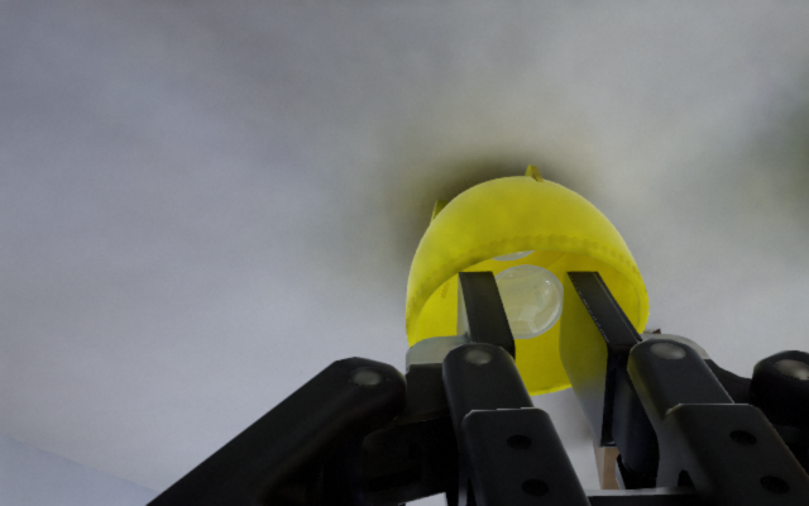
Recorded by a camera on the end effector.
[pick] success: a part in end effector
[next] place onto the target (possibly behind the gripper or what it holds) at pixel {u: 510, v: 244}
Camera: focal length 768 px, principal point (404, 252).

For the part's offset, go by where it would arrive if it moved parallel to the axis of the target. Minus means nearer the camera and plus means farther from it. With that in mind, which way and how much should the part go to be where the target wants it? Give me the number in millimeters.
+9.0 mm

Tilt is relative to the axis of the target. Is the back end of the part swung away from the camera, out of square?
No

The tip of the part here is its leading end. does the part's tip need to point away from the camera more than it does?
no
